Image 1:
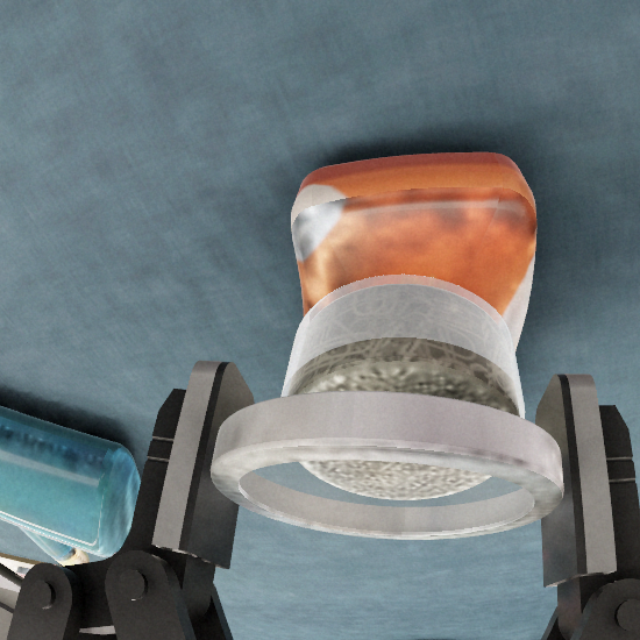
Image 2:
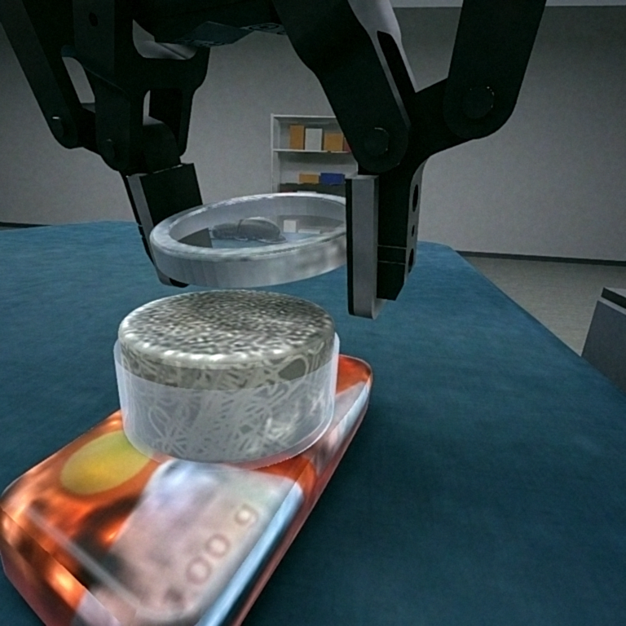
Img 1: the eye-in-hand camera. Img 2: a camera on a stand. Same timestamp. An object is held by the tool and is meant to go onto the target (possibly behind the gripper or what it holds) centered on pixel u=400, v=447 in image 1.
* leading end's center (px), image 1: [388, 466]
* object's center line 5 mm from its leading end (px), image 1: [386, 492]
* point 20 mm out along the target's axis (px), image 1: [397, 524]
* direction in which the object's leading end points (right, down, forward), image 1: [0.05, -0.81, 0.58]
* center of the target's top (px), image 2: [232, 314]
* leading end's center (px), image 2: [264, 242]
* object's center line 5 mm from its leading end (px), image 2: [262, 226]
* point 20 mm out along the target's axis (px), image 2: [230, 240]
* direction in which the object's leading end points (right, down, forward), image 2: [0.07, 0.86, 0.50]
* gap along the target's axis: 17 mm
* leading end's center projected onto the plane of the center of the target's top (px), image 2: [264, 297]
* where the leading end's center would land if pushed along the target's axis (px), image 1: [391, 395]
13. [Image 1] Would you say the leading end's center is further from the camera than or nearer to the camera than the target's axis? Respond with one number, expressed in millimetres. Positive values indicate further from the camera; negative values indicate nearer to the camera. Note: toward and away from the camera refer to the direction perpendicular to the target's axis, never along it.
-19
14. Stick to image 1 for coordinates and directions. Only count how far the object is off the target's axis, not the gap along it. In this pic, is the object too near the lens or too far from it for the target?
Too near
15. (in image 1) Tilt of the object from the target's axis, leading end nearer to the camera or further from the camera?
nearer
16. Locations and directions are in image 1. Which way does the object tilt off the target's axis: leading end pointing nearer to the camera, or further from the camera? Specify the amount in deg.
13° nearer
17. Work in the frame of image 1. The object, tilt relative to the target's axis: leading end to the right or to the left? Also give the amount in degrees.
1° right
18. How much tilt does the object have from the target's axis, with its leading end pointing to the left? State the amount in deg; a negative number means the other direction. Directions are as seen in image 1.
-1
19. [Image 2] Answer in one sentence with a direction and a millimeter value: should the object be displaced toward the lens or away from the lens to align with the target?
It should be displaced 17 mm toward the lens.
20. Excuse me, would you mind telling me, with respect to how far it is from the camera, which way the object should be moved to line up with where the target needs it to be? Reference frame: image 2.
Nearer the camera
